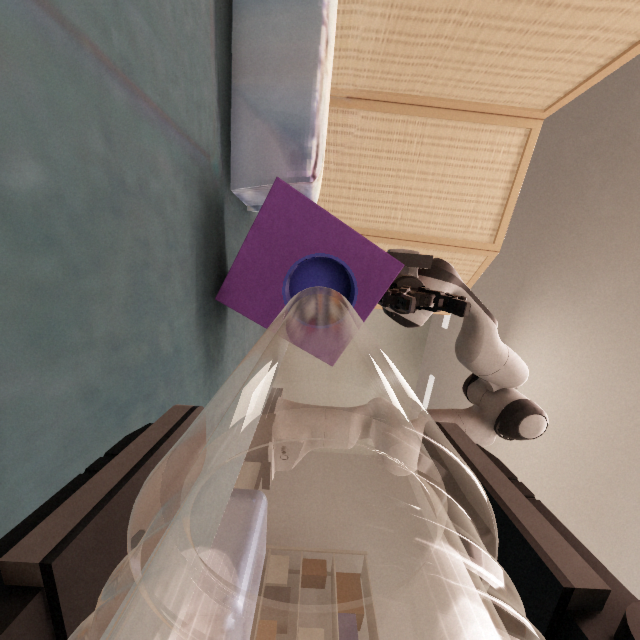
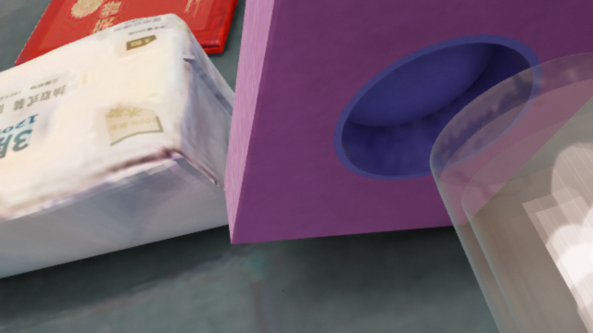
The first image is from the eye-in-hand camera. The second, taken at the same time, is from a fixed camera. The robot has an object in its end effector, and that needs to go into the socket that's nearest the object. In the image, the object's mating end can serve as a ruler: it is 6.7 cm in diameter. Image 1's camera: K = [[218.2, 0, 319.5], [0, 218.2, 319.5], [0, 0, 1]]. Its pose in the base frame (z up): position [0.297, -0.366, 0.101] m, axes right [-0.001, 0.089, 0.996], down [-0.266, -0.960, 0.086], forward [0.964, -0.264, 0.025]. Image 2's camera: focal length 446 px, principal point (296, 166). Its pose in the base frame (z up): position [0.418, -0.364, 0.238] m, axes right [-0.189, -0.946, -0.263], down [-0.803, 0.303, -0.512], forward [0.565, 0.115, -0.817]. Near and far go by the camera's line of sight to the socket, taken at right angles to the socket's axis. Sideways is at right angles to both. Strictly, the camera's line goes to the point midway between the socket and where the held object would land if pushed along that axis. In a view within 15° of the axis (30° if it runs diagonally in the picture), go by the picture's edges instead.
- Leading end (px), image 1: (318, 321)
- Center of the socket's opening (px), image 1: (320, 292)
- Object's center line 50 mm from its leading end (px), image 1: (318, 339)
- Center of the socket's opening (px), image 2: (435, 120)
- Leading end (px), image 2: (528, 130)
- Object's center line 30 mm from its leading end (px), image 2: (577, 209)
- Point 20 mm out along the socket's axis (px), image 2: (457, 165)
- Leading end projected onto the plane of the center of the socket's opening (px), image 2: (505, 95)
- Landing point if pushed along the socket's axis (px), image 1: (318, 317)

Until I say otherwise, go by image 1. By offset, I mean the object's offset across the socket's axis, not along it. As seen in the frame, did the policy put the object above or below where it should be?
Below

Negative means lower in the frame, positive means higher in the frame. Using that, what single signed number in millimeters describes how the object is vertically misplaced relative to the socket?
-25 mm

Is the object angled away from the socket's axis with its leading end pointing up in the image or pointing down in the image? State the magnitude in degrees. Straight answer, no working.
0°

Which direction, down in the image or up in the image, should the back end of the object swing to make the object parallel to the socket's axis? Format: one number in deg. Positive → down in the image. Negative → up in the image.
0

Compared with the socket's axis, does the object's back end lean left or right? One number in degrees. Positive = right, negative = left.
0
